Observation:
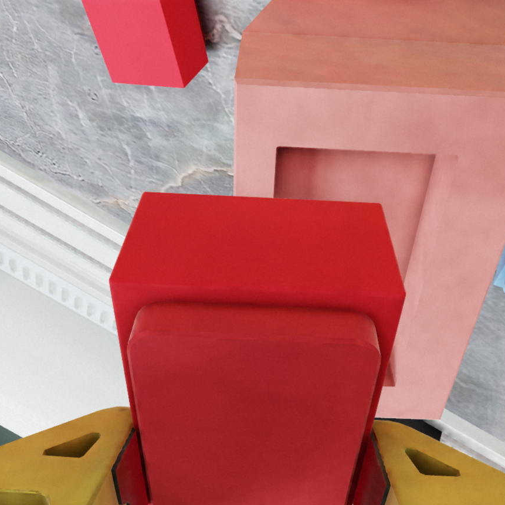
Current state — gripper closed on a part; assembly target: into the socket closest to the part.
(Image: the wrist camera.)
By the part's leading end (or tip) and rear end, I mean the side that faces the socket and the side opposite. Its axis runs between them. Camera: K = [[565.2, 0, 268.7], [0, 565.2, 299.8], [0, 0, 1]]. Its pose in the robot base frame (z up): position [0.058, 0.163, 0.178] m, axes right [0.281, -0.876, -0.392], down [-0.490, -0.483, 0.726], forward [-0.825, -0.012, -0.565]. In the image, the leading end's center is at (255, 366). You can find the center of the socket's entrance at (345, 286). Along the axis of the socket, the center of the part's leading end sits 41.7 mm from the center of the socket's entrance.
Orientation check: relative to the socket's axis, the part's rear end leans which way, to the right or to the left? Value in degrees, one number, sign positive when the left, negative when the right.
0
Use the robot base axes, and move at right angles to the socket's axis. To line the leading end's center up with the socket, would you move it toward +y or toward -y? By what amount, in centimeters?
-y, 2.36 cm
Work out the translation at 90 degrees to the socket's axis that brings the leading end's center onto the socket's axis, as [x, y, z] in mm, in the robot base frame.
[-8.0, -23.6, -4.6]
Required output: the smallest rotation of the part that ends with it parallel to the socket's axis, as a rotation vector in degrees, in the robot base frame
[0, 0, 0]
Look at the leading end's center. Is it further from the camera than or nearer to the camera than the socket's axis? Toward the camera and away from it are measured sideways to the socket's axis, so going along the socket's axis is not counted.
nearer
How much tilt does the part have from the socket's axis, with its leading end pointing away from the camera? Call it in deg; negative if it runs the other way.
0
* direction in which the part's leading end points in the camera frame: [0.02, -0.63, 0.77]
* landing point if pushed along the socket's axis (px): (260, 231)
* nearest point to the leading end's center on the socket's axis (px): (366, 425)
